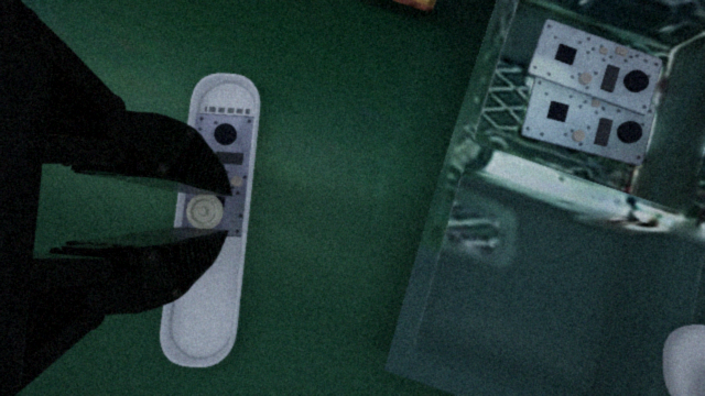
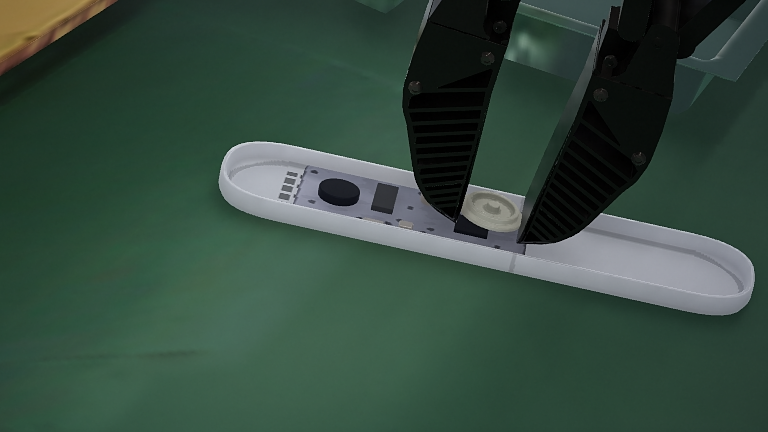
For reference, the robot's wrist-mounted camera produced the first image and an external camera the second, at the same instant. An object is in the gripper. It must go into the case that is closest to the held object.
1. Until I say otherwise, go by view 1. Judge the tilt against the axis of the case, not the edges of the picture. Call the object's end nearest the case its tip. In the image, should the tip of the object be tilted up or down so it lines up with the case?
down

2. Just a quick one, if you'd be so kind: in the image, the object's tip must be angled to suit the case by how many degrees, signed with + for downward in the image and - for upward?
+6°

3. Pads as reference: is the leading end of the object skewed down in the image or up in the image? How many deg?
Can't tell exactly from this view: somewhere between 20 degrees up and 19 degrees down. I'd look again from closer, or from another side.

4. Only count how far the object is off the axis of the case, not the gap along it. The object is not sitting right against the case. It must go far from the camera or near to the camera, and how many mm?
Near to the camera, by 2 mm.

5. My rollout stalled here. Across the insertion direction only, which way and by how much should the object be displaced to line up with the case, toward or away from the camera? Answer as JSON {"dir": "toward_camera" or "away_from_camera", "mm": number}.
{"dir": "toward_camera", "mm": 2}

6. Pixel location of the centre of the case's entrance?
(211,211)

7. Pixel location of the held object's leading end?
(205,211)

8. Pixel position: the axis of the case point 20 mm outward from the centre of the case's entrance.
(194,207)

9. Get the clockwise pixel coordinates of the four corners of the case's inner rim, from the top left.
(196,75), (258,78), (228,364), (158,360)

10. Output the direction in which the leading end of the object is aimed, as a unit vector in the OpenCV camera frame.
[0.02, 0.05, 1.00]

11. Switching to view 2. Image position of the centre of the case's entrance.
(488,218)

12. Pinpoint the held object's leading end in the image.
(490,214)

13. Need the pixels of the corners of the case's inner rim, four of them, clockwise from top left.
(240,136), (747,247), (747,304), (219,188)

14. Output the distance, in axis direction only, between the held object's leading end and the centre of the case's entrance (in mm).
3 mm

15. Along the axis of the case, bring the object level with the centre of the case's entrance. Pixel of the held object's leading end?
(488,222)

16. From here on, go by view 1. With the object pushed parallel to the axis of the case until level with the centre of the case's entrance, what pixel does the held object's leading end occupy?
(207,212)
